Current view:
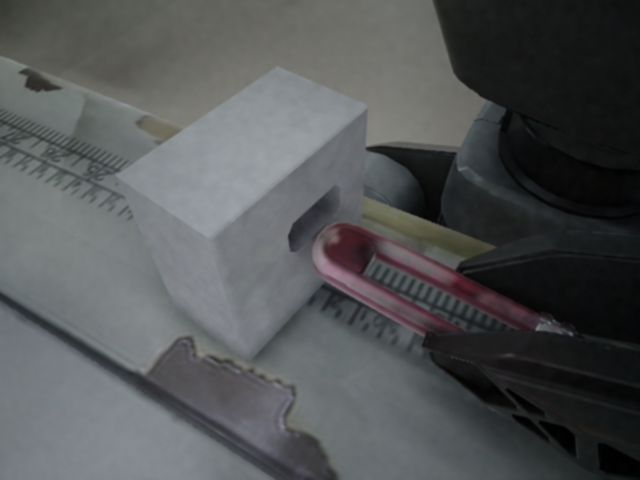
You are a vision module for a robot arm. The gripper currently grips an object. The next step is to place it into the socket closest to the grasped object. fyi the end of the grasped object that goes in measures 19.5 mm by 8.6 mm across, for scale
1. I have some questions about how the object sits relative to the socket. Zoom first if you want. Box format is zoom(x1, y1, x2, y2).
zoom(250, 130, 550, 430)
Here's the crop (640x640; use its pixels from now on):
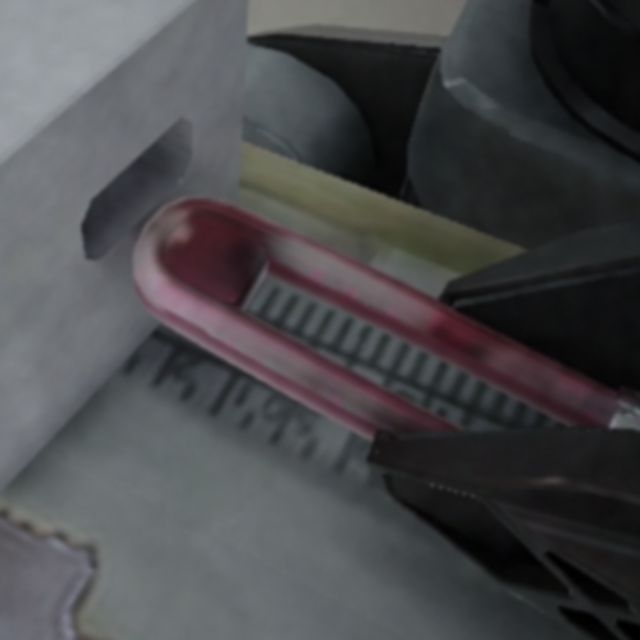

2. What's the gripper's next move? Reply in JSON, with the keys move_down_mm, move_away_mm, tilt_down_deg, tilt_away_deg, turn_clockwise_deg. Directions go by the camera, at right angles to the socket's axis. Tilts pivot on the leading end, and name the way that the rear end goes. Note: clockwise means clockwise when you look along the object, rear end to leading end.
{"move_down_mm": -4.8, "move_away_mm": -4.1, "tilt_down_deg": 3, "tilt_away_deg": -9, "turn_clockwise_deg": 7}

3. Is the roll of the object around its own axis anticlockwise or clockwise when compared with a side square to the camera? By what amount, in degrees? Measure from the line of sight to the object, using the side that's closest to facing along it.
27 degrees clockwise

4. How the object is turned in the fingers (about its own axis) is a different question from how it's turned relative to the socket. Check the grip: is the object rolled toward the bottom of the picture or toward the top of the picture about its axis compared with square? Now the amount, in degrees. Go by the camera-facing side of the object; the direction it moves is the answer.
6 degrees down

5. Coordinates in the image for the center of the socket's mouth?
(139, 189)

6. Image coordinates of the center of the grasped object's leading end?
(145, 234)

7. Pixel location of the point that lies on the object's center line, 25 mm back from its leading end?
(309, 319)

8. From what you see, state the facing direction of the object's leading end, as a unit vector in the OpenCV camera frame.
[-0.85, -0.44, 0.28]

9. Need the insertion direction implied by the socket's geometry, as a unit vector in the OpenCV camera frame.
[-0.78, -0.46, 0.42]

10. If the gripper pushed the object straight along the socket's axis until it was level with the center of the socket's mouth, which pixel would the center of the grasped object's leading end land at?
(132, 226)
